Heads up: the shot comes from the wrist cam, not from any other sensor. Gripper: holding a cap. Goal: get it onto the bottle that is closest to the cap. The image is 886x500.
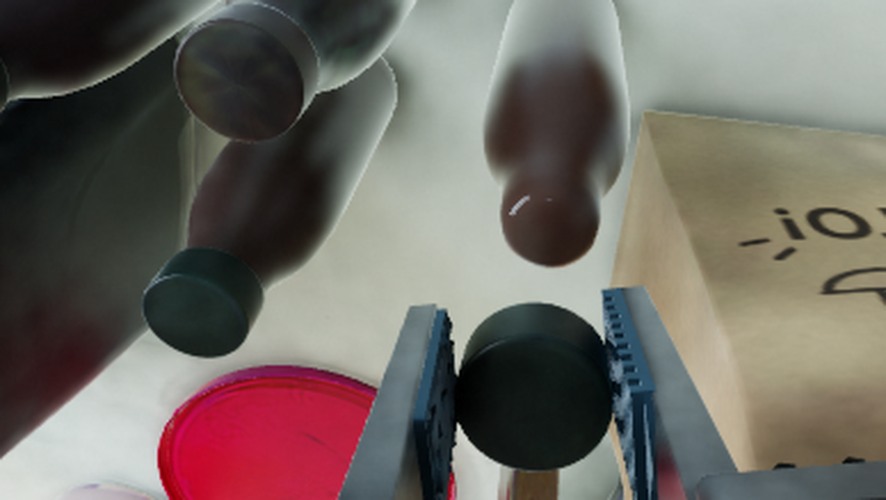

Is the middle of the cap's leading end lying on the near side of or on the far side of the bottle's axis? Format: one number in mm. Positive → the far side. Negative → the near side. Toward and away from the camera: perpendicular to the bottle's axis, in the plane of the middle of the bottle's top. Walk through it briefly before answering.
Leading end at (536,366), bottle at (549,234)
Gap along the axis ≈ 44.9 mm
Pushed straight on, it lands at (544,248)
Its miss has a component of 14.0 px to the far side
Scale that way ≈ 3.16 px/mm
Offset = 14.0 / 3.16 = 4.4 mm
Final answer: 4.4
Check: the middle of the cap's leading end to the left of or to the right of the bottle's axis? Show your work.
Leading end at (536,366), bottle at (549,234)
Gap along the axis ≈ 44.9 mm
Pushed straight on, it lands at (544,248)
Its miss has a component of 4.5 px left
Scale that way ≈ 3.82 px/mm
Offset = 4.5 / 3.82 = 1.2 mm
Final answer: Left
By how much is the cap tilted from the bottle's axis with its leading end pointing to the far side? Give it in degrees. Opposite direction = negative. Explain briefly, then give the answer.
Leading end at (536,366)
10 mm back along its center line: (533,393)
If it were straight, that would be at (534,401)
The difference has a component of 7.1 px to the near side
At about 3.59 px/mm, that's 7.1 / 3.59 = 2.0 mm
Its tail end leans asin(2.0 / 10) = 12° that way, so its leading end points to the far side
Final answer: 12
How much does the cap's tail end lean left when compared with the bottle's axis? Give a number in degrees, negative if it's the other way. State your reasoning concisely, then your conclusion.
Leading end at (536,366)
10 mm back along its center line: (533,393)
If it were straight, that would be at (534,401)
The difference has a component of 0.9 px left
At about 4.96 px/mm, that's 0.9 / 4.96 = 0.2 mm
Its tail end leans asin(0.2 / 10) = 1° that way, so its leading end points right
Final answer: 1
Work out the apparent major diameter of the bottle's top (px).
81
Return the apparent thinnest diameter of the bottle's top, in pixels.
68
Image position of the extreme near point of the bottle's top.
(551,199)
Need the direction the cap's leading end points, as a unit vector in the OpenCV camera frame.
[0.09, -0.33, 0.94]
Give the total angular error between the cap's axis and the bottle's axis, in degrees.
11
